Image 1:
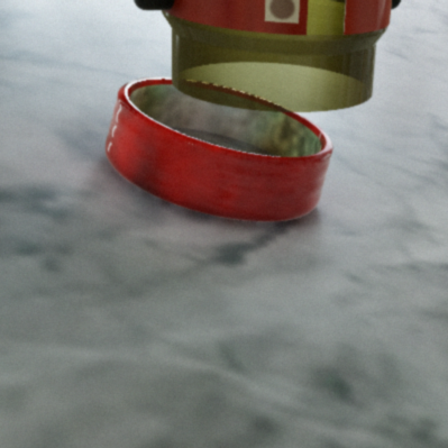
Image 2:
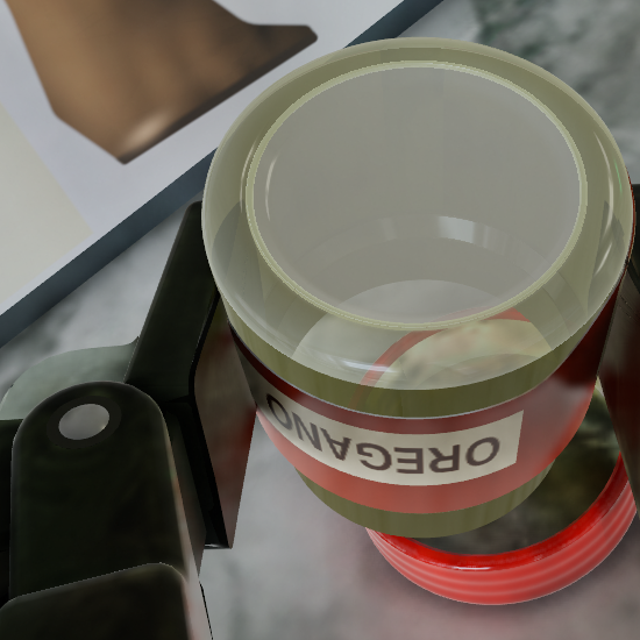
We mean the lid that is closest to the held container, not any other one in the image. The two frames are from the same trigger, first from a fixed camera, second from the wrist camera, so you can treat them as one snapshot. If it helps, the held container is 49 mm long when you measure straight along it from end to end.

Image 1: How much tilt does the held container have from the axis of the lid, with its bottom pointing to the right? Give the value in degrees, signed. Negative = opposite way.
12

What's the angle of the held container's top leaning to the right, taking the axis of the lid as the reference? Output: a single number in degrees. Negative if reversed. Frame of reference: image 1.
-12

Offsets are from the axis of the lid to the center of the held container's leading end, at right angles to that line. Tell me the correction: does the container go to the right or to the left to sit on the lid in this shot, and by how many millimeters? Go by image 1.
To the left, 7 millimeters

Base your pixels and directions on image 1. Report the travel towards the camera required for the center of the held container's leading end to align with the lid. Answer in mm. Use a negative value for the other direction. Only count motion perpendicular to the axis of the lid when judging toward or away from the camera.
3

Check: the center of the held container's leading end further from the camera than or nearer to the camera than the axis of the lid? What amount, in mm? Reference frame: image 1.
Further, 3 mm
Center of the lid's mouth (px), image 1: [229, 115]
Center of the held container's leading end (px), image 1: [273, 85]
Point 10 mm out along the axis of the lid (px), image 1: [241, 68]
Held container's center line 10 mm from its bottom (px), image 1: [275, 36]
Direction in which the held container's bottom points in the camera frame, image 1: [-0.10, 0.92, 0.38]
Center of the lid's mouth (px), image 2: [484, 424]
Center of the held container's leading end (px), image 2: [422, 399]
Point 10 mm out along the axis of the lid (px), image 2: [473, 387]
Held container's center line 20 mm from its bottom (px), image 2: [420, 326]
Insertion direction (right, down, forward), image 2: [0.21, 0.60, 0.77]
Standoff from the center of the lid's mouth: 8 mm
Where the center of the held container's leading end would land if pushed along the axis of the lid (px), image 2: [434, 427]
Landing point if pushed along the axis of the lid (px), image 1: [264, 121]

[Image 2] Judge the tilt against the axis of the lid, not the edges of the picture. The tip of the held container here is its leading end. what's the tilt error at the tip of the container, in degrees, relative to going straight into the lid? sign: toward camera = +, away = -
-8°

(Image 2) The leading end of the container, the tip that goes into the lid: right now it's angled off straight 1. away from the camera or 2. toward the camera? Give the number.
1

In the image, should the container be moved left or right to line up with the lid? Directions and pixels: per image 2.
Right

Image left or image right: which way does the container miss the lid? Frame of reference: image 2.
Image left

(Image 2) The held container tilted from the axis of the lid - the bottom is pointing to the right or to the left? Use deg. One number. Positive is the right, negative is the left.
-9
